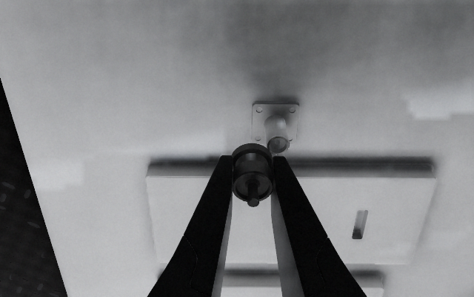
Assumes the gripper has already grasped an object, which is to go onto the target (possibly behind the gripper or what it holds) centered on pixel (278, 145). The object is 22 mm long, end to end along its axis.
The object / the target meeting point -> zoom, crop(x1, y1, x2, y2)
crop(190, 120, 300, 230)
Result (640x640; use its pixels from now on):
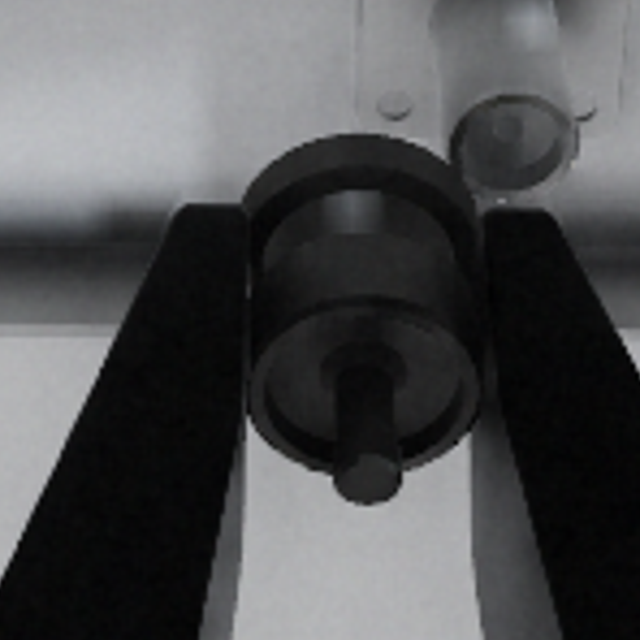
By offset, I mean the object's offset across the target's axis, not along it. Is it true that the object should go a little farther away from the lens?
No
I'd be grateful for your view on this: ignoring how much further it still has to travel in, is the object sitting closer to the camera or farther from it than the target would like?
farther
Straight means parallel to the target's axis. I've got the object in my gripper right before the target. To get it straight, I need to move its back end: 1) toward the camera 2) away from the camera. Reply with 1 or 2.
1
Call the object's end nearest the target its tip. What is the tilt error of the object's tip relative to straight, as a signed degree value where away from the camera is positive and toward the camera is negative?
-4°
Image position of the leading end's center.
(356, 227)
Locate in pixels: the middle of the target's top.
(512, 148)
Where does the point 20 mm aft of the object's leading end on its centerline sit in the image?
(366, 455)
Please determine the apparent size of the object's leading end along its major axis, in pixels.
245 px
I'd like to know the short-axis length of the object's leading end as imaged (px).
192 px
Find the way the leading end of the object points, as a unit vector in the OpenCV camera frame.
[0.00, -0.60, 0.80]
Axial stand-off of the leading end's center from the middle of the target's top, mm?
2.6 mm
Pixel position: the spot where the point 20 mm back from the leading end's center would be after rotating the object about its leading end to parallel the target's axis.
(367, 435)
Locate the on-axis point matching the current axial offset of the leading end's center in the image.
(516, 170)
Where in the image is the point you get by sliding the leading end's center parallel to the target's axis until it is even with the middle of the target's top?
(355, 204)
